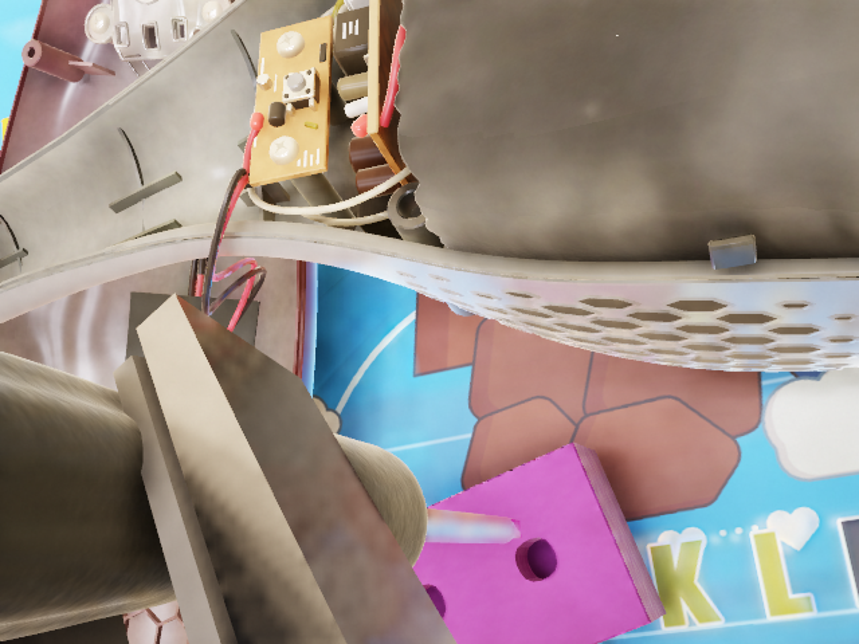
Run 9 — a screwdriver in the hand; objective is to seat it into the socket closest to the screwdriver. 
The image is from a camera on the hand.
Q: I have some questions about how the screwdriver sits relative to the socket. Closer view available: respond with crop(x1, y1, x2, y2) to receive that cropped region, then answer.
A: crop(460, 460, 640, 640)
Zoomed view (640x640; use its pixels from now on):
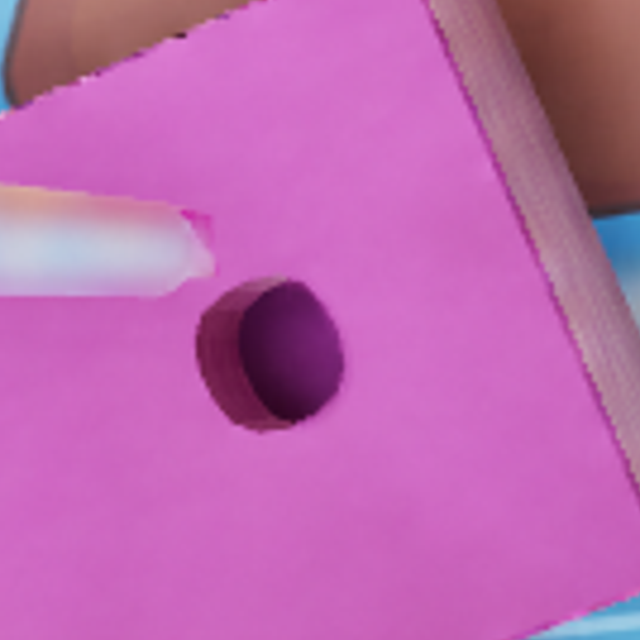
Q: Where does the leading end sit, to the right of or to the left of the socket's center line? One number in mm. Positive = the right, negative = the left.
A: 3.2
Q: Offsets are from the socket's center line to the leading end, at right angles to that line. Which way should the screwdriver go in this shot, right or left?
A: It should go left.
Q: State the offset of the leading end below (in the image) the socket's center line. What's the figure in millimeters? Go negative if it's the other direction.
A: -5.9
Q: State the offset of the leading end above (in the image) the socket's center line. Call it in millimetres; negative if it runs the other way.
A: 5.9
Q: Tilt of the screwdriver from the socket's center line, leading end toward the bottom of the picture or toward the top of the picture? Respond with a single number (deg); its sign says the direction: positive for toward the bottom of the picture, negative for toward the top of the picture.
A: 1
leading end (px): [204, 251]
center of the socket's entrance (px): [269, 353]
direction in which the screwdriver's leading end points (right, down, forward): [0.34, 0.21, 0.92]
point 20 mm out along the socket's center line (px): [179, 363]
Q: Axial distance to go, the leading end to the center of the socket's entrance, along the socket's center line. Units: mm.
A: Hard to tell when looking along the axis: roughly 20 to 43 mm. A look from the side would help.
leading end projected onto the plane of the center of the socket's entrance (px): [318, 252]
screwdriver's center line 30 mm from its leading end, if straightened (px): [32, 251]
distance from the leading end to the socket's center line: 6.7 mm
